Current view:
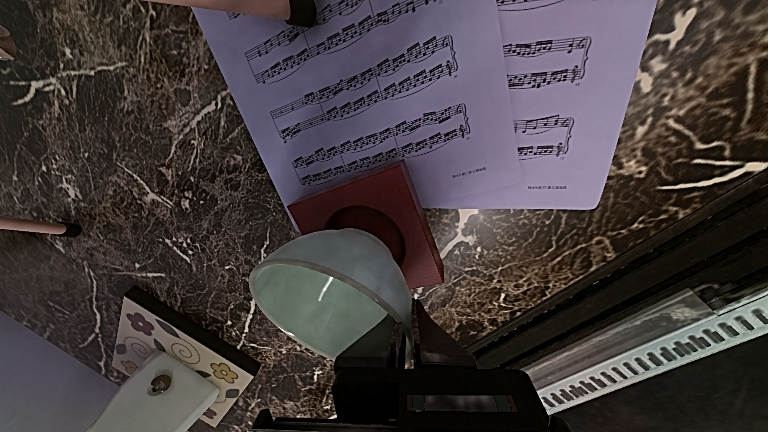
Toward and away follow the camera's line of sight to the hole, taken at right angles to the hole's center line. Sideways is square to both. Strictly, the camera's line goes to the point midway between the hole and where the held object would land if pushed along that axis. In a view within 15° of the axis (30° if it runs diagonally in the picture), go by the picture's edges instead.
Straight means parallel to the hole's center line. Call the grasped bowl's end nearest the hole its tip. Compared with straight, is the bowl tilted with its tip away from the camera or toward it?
It's tilted with its tip toward the camera.
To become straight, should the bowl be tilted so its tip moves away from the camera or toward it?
It should be tilted so its tip moves away from the camera.
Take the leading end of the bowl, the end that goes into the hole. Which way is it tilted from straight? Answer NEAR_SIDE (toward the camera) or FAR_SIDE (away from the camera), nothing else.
NEAR_SIDE
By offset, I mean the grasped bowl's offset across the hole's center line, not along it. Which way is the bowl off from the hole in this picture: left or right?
right
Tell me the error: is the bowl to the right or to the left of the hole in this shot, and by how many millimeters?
To the right, 2 millimeters
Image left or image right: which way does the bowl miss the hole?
Image right
